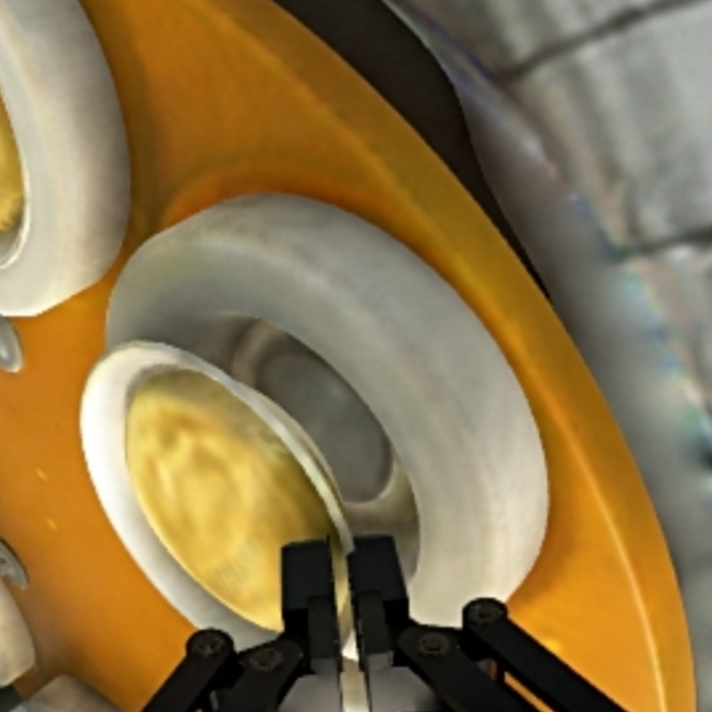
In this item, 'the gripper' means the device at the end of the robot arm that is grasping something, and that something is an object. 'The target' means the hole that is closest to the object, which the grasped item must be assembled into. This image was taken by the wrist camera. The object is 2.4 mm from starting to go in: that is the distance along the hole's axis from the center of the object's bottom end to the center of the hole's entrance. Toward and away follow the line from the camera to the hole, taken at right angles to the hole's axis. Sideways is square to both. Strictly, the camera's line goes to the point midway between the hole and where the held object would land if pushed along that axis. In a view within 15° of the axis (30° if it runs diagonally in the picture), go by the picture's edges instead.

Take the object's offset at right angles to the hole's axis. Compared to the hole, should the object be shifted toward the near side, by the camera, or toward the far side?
Toward the near side, 4.6 mm.

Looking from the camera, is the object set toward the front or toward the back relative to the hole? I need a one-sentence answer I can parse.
It is set toward the back.

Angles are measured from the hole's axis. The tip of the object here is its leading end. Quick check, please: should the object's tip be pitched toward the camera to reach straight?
Yes

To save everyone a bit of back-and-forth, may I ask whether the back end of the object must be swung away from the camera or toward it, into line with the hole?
Away
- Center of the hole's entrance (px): [275, 469]
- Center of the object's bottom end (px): [255, 481]
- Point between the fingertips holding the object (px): [336, 544]
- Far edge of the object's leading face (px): [206, 517]
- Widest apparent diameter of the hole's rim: 349 px
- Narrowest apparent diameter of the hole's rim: 192 px
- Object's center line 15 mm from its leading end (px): [204, 519]
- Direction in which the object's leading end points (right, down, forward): [0.65, -0.34, 0.68]
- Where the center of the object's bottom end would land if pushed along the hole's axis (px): [263, 475]
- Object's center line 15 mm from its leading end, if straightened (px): [203, 520]
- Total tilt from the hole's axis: 2 degrees
